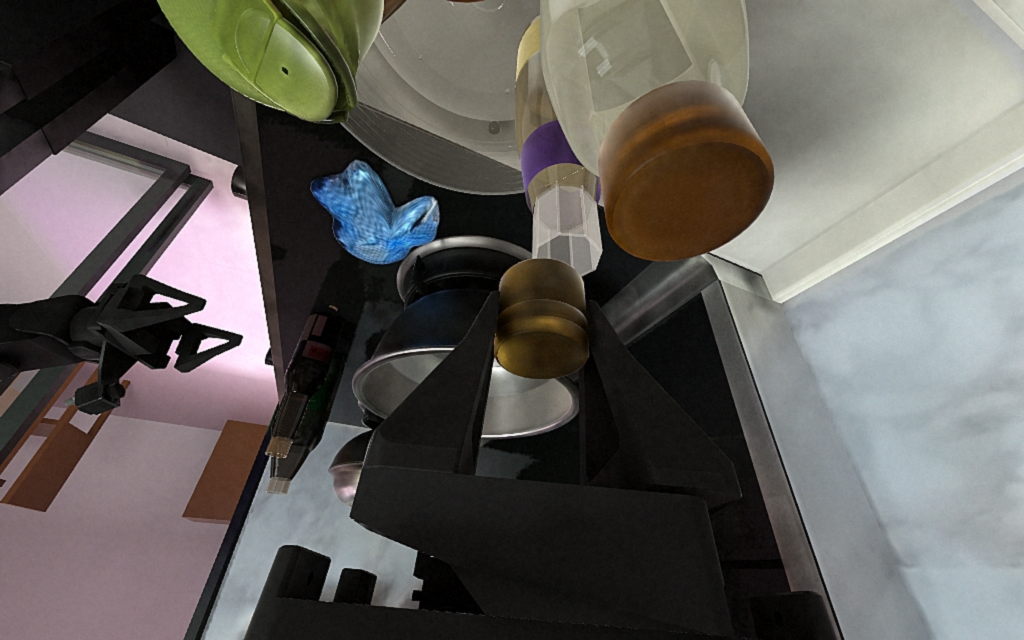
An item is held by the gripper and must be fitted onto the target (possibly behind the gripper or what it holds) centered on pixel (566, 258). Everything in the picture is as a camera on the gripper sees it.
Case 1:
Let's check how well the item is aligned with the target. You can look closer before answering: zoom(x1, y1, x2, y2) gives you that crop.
zoom(460, 210, 640, 390)
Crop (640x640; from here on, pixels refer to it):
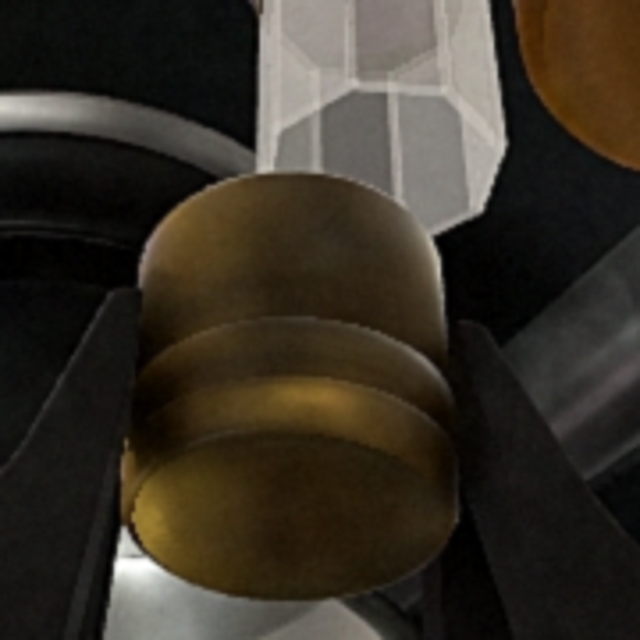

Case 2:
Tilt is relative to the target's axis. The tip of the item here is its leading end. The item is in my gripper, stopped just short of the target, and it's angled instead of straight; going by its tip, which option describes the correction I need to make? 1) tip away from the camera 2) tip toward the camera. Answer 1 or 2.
2

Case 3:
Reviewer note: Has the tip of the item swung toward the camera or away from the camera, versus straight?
The tip has swung 3° away from the camera.

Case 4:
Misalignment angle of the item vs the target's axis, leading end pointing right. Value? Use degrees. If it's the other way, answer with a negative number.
0

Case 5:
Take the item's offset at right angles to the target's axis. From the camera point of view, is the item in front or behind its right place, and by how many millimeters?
Behind, 5.8 mm

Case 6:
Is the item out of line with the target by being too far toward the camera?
No
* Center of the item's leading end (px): [288, 277]
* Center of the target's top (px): [378, 171]
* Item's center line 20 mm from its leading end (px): [288, 418]
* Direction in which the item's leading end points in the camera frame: [0.05, -0.79, 0.61]
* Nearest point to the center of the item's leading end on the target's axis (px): [382, 239]
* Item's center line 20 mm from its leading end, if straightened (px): [289, 424]
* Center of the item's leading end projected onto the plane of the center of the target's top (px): [288, 209]
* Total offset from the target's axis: 12.0 mm
